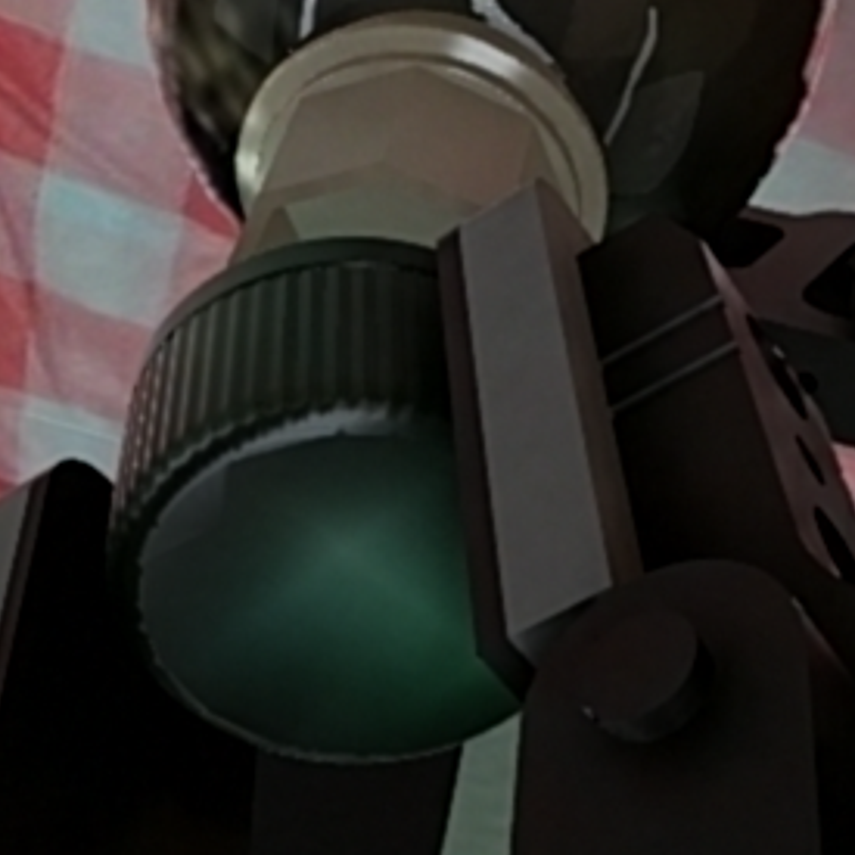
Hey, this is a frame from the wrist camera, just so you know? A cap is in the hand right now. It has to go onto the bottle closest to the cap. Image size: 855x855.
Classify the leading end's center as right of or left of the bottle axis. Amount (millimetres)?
right, 0.6 mm
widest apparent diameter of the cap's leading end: 447 px
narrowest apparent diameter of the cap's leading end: 358 px
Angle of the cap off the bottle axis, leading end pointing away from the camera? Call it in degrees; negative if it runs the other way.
6.3
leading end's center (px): [353, 425]
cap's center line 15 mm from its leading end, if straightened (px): [302, 584]
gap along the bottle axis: 11.6 mm
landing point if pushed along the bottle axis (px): [385, 322]
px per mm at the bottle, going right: 14.1
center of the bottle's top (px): [381, 309]
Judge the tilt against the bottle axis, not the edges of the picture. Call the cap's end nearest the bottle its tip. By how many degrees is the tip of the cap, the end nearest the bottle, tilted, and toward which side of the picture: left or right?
10.3° to the left
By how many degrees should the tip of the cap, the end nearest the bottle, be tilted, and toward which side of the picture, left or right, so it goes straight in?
10.3° to the right
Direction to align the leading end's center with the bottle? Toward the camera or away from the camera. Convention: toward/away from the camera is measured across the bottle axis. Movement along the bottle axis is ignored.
toward
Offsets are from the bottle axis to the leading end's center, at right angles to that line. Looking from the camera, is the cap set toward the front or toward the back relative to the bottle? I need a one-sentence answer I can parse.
It is set toward the back.
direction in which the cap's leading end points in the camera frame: [0.01, -0.58, 0.82]
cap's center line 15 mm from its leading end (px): [352, 576]
